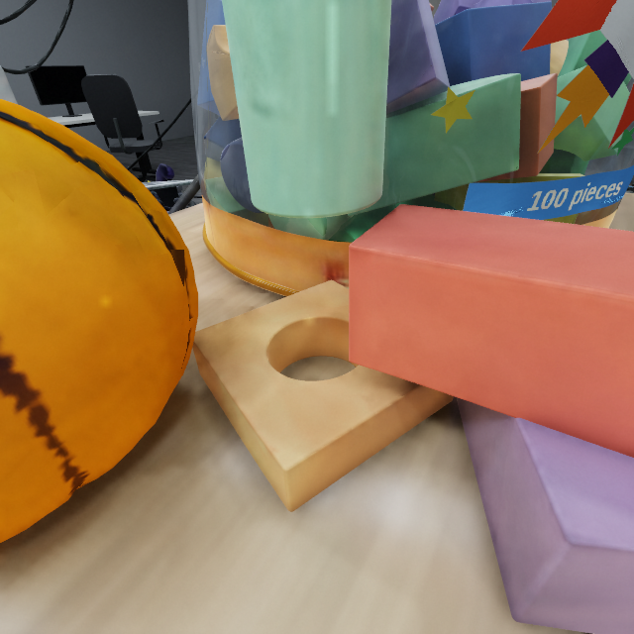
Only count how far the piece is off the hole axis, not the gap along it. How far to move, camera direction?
3.1 mm away from the camera.

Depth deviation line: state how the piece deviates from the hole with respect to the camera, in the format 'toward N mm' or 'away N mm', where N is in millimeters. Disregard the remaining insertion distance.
toward 3.1 mm

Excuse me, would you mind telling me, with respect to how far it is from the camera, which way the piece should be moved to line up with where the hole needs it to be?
Farther from the camera

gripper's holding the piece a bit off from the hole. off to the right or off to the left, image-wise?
to the right

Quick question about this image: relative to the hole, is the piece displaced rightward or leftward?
It's displaced rightward.
